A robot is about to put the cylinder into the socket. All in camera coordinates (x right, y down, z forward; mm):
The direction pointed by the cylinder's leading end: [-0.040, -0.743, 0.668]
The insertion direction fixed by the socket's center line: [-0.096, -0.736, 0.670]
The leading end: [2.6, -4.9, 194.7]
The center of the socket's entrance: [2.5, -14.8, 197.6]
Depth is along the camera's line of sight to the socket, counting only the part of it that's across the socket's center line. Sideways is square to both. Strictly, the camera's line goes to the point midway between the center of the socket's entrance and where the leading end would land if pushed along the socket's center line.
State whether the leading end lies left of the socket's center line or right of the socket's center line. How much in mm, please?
left, 1 mm
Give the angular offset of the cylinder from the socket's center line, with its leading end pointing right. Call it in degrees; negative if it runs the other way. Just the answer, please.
3
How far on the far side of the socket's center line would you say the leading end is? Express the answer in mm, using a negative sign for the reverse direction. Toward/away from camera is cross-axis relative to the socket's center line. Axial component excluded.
4
